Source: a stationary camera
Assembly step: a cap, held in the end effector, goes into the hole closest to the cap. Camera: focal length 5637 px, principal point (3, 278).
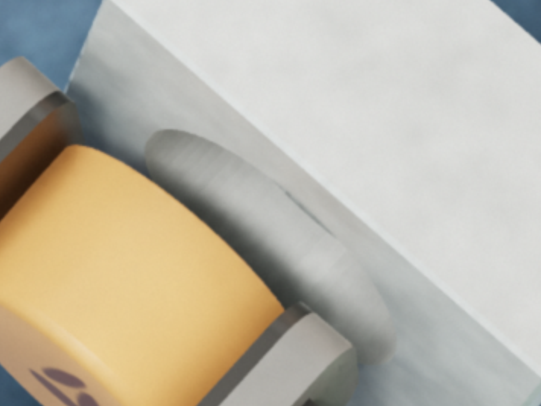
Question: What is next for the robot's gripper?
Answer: Swing the cap's tail end 5° toward the camera, pivoting on its leading end. Shift the cap 5.9 mm right. Then push it straight in.
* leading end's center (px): (183, 251)
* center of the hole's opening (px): (269, 248)
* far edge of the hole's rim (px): (234, 285)
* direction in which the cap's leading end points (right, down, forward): [0.65, -0.73, 0.20]
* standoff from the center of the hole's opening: 6.4 mm
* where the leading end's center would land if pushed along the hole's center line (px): (225, 205)
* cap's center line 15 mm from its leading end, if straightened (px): (81, 361)
